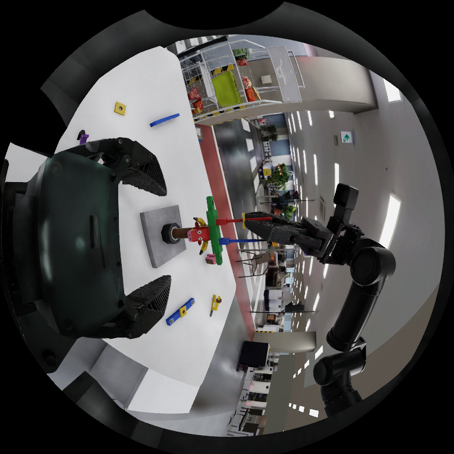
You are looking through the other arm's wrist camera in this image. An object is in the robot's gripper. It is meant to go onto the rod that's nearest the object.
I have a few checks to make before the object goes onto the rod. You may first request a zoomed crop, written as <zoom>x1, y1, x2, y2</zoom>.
<zoom>200, 180, 300, 280</zoom>
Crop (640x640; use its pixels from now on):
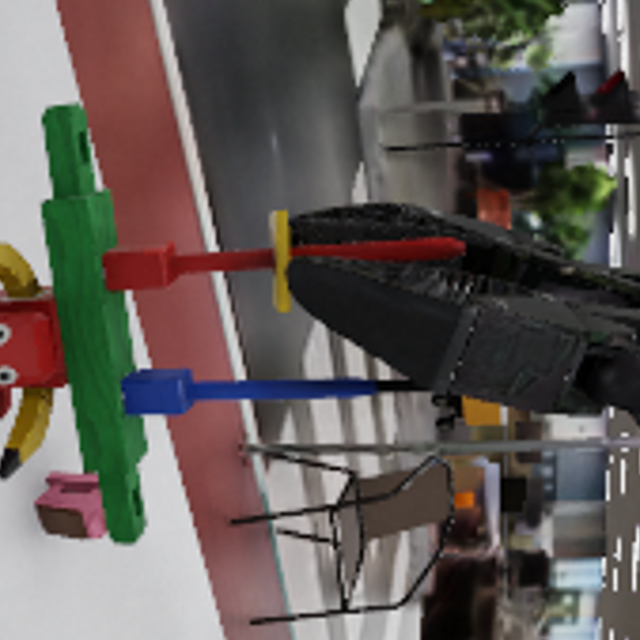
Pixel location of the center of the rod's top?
(171, 265)
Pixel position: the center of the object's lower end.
(274, 260)
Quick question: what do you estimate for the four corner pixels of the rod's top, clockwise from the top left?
(162, 249), (175, 241), (180, 280), (167, 290)
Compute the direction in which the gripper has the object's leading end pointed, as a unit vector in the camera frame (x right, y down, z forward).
[-1.00, 0.03, 0.04]
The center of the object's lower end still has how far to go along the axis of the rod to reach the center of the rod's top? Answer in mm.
32.0 mm
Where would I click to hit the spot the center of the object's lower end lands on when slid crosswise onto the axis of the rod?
(275, 259)
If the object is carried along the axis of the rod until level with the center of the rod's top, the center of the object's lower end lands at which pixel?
(169, 266)
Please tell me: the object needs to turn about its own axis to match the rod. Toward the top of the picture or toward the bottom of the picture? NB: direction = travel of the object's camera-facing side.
down
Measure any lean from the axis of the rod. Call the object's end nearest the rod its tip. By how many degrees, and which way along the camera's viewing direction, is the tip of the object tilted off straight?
18° toward the camera
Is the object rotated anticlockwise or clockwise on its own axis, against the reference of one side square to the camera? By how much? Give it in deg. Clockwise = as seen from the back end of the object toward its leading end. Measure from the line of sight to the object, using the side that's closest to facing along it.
1° anticlockwise
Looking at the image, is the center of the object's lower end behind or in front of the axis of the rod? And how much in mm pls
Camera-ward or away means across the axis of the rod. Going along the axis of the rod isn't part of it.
Can't tell exactly from this view: probably between 3.0 mm in front and 11.0 mm behind. A closer look or another angle would help.
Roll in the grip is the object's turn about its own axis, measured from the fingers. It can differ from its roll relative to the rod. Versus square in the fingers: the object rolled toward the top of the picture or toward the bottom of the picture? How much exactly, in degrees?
19° up
